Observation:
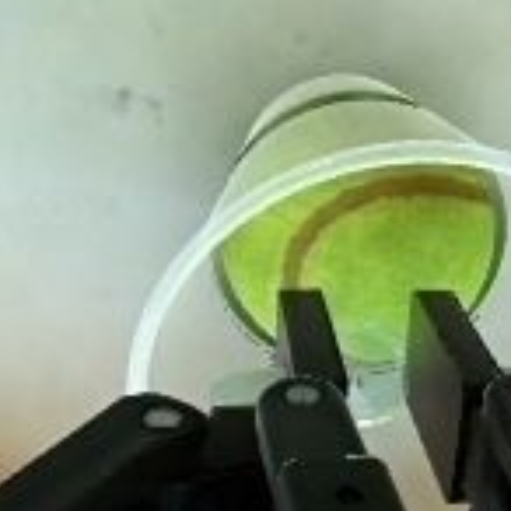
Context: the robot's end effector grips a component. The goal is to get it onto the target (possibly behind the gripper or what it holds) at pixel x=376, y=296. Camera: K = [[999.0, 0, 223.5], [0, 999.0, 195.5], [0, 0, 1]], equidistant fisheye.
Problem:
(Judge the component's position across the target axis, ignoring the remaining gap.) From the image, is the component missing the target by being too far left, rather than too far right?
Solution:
Yes

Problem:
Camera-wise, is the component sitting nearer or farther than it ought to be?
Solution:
nearer

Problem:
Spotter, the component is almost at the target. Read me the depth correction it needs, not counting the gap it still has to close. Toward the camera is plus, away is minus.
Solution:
-3.1 mm
